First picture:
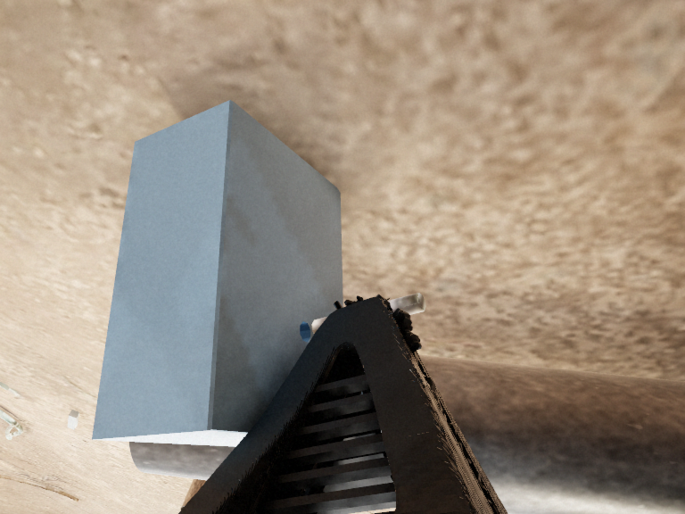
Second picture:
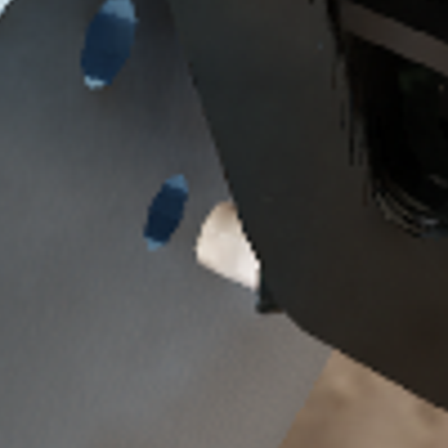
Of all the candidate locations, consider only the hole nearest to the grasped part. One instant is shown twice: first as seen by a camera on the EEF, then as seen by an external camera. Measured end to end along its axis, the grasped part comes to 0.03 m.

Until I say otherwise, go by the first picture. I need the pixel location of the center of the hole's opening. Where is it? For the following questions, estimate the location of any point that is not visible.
(305, 331)
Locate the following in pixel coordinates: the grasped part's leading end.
(315, 328)
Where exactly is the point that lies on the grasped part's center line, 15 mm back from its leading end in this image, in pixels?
(367, 315)
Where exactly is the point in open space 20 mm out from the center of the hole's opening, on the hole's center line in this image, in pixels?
(373, 320)
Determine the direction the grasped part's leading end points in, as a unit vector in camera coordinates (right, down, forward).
[-0.87, 0.27, 0.41]
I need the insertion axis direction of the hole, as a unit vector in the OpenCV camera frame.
[-0.87, 0.21, 0.45]
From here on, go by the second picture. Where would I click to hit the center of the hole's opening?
(166, 212)
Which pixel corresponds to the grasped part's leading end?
(211, 229)
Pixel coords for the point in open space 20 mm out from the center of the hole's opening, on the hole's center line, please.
(443, 326)
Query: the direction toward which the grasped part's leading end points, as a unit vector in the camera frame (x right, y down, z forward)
[-0.86, -0.42, 0.30]
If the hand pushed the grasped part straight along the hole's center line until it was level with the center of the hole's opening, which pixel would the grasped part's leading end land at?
(168, 212)
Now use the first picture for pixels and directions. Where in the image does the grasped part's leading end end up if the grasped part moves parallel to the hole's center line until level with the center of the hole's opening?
(304, 330)
